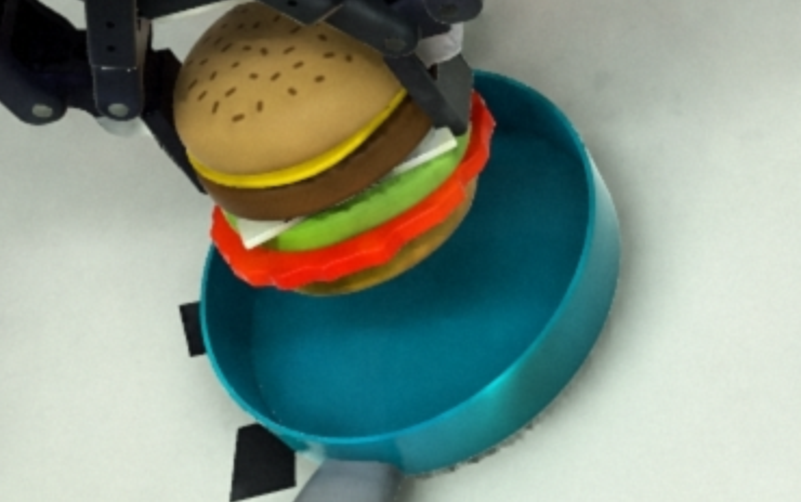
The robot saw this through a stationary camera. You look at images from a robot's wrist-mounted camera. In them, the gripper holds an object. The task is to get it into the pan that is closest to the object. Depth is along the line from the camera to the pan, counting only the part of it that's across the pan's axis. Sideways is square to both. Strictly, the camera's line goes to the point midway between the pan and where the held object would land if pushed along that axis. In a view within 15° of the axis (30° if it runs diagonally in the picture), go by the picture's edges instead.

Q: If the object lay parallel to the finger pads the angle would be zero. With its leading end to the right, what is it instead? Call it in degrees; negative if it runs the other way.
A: +1
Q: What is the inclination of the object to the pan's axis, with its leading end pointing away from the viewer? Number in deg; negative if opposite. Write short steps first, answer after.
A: Leading end at (373, 219)
50 mm back along its center line: (290, 75)
If it were straight, that would be at (287, 115)
The difference has a component of 34.6 px away from the viewer
At about 2.86 px/mm, that's 34.6 / 2.86 = 12.1 mm
Its rear end leans asin(12.1 / 50) = 14° that way, so its leading end points toward the viewer
=> -14
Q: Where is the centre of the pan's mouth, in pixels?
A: (393, 251)
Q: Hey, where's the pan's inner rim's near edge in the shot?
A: (498, 377)
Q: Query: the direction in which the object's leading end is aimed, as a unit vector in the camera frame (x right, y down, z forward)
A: [0.40, 0.69, 0.61]
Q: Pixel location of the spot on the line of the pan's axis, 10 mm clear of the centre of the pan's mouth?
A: (377, 231)
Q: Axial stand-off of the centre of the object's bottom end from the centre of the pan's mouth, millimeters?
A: 14.5 mm
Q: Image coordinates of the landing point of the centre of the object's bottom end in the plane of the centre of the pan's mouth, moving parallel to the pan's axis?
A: (397, 248)
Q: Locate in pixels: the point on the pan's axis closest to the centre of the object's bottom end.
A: (369, 222)
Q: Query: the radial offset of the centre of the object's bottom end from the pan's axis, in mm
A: 1.3 mm
